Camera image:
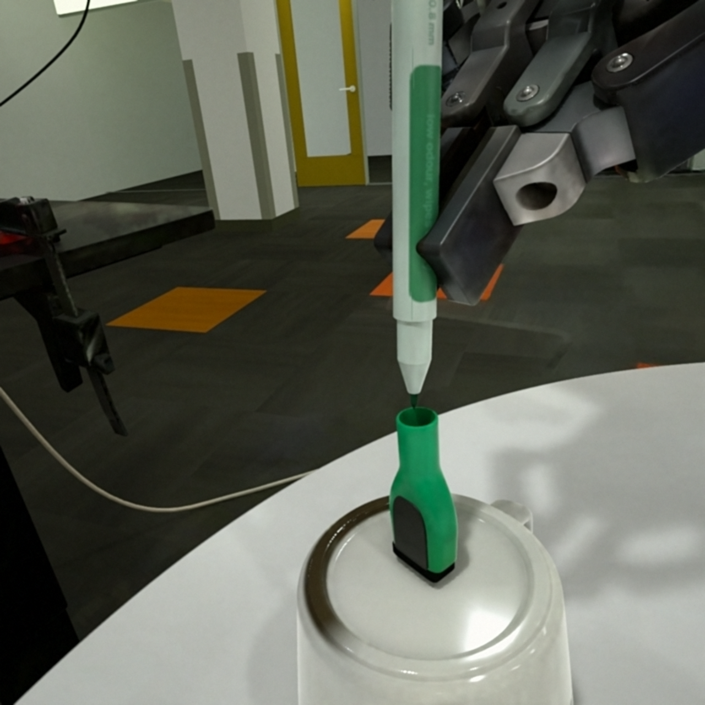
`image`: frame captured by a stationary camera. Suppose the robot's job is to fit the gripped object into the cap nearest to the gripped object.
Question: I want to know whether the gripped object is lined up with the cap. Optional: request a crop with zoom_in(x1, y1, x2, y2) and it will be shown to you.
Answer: zoom_in(360, 310, 530, 480)
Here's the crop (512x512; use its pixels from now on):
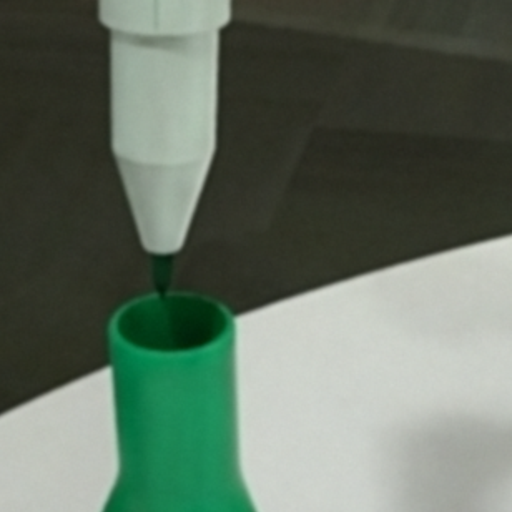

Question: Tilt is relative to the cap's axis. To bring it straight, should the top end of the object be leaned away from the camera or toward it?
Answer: Lean it 4 degrees toward the camera.

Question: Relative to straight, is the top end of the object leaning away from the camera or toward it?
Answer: It leans 4 degrees away from the camera.

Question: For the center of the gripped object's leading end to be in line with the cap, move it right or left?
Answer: Right

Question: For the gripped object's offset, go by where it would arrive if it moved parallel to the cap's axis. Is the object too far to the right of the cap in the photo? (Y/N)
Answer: N
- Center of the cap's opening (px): (171, 322)
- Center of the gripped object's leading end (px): (161, 300)
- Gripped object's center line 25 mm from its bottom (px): (164, 17)
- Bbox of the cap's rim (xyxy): [117, 295, 226, 351]
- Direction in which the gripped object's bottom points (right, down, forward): [0.03, 0.94, 0.34]
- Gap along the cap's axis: 1.9 mm
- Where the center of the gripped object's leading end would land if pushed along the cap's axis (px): (162, 319)
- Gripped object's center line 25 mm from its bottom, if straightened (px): (146, 25)
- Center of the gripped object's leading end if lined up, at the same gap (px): (170, 303)
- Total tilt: 5 degrees
